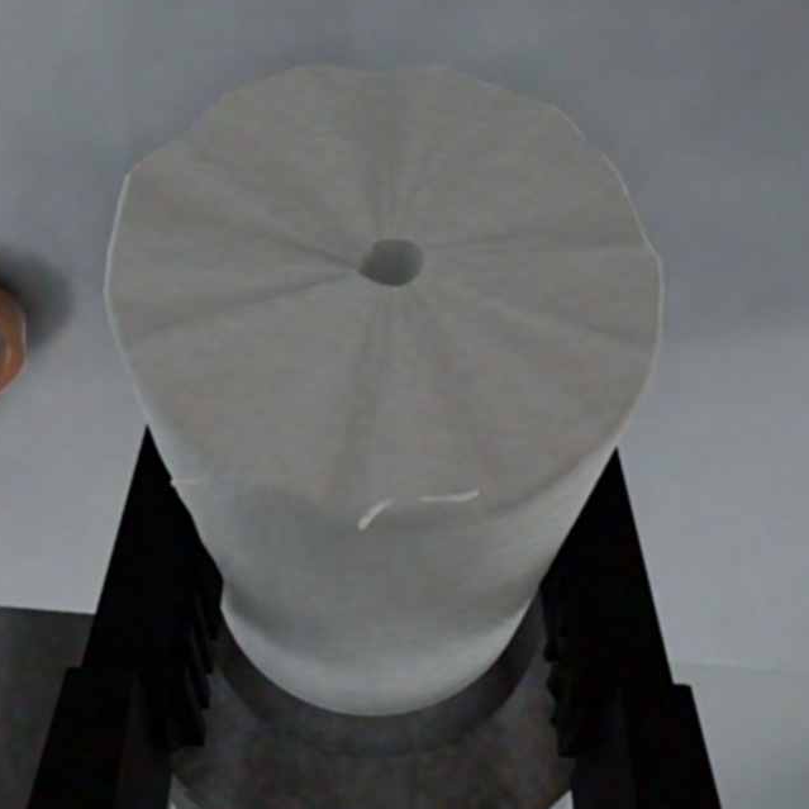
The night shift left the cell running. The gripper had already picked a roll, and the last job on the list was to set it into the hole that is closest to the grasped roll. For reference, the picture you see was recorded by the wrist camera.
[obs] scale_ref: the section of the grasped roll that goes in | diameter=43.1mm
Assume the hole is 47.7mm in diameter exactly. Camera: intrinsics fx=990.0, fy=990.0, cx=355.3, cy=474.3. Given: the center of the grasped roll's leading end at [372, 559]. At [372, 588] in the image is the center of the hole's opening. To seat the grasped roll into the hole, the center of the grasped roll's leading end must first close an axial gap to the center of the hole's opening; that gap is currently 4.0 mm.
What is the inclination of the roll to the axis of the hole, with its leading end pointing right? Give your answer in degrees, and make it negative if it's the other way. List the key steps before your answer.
Leading end at [372, 559]
50 mm back along its center line: [383, 373]
If it were straight, that would be at [380, 306]
The difference has a component of 4.7 px right
At about 10.63 px/mm, that's 4.7 / 10.63 = 0.4 mm
Its back end leans asin(0.4 / 50) = 0° that way
Answer: 0

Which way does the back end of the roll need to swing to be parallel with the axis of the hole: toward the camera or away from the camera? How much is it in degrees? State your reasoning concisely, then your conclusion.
If it were straight, the roll would be seen about 29° from end-on
It's seen about 20° from end-on
Its back end leans 29 - 20 = 9° toward the camera, so its leading end points away from the camera
Answer: Away, 9°
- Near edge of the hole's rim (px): [366, 756]
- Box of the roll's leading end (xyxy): [215, 421, 527, 716]
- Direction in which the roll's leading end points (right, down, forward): [-0.01, 0.42, 0.91]
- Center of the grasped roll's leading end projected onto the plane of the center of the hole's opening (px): [371, 573]
